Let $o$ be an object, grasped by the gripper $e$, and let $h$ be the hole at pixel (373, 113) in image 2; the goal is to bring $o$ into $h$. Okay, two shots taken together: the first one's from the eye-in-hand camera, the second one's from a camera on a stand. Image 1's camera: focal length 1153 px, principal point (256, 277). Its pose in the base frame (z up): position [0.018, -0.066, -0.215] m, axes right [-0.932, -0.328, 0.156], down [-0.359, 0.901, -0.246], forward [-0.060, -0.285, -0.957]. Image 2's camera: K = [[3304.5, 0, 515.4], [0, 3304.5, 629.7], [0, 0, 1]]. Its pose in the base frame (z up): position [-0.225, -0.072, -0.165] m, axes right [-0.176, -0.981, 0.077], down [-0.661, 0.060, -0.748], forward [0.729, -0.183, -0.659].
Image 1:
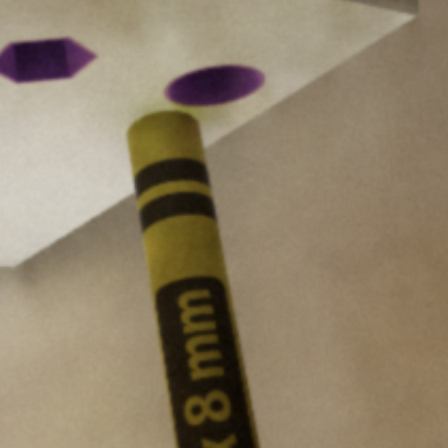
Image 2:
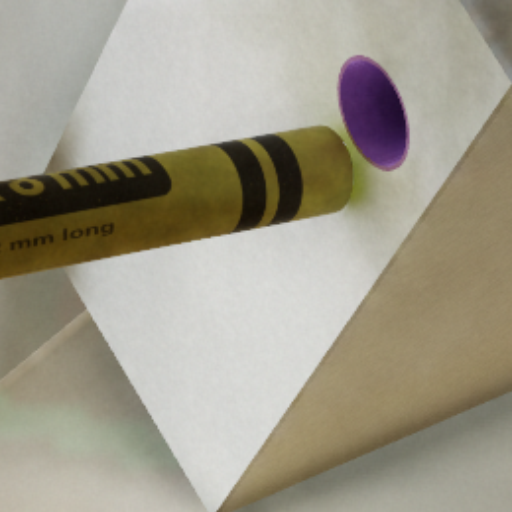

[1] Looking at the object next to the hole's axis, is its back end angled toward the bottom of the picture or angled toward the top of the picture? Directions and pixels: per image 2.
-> up
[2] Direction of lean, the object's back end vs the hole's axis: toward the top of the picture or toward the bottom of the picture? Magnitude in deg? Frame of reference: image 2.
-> up, 8 deg
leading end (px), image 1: (162, 128)
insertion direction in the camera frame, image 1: [-0.16, -0.96, 0.22]
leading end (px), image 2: (328, 168)
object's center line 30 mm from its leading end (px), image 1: (207, 387)
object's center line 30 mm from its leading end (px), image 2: (52, 220)
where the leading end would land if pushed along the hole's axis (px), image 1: (161, 121)
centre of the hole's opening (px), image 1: (214, 86)
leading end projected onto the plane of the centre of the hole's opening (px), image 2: (336, 165)
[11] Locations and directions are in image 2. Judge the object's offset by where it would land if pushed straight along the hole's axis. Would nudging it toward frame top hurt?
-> No
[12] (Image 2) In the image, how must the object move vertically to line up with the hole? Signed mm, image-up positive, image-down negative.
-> +3 mm
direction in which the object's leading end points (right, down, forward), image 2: [0.75, -0.23, 0.61]
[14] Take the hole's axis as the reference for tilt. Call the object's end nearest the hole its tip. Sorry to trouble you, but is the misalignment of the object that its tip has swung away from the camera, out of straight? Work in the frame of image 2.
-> Yes
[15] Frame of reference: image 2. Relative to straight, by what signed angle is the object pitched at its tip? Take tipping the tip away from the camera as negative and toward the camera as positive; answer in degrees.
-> -6°
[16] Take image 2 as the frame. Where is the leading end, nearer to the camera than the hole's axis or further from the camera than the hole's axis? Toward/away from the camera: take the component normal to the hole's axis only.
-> further
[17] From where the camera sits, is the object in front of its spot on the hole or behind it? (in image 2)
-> behind
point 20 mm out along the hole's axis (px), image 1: (245, 272)
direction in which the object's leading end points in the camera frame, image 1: [-0.18, -0.91, 0.38]
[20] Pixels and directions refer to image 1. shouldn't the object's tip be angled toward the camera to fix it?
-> yes
